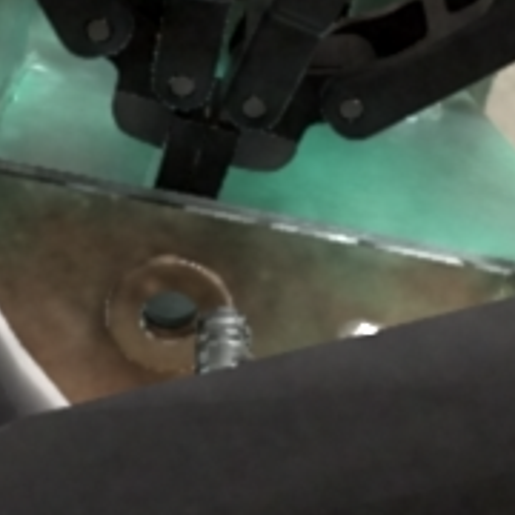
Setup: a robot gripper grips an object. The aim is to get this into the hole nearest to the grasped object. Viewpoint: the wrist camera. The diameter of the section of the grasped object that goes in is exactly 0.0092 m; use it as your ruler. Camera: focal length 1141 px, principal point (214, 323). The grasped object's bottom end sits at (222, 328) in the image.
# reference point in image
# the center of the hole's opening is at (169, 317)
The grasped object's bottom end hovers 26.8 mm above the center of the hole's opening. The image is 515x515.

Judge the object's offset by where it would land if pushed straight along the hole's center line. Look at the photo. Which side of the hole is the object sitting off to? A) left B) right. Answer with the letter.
B
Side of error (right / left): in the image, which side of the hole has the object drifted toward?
Right
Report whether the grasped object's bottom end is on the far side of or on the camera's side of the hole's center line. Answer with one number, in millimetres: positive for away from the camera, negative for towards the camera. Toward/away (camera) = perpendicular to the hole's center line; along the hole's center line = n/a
-12.3
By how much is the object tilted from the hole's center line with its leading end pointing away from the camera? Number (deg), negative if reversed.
-2.7
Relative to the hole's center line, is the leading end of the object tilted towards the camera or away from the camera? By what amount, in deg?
2.7° towards
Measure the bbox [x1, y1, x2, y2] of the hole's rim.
[139, 291, 199, 343]
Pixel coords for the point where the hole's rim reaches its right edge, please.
(199, 317)
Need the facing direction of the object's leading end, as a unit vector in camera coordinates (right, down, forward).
[-0.02, -0.52, 0.86]
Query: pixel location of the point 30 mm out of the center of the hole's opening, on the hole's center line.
(167, 404)
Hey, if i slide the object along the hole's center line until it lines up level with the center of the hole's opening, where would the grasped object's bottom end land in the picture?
(218, 257)
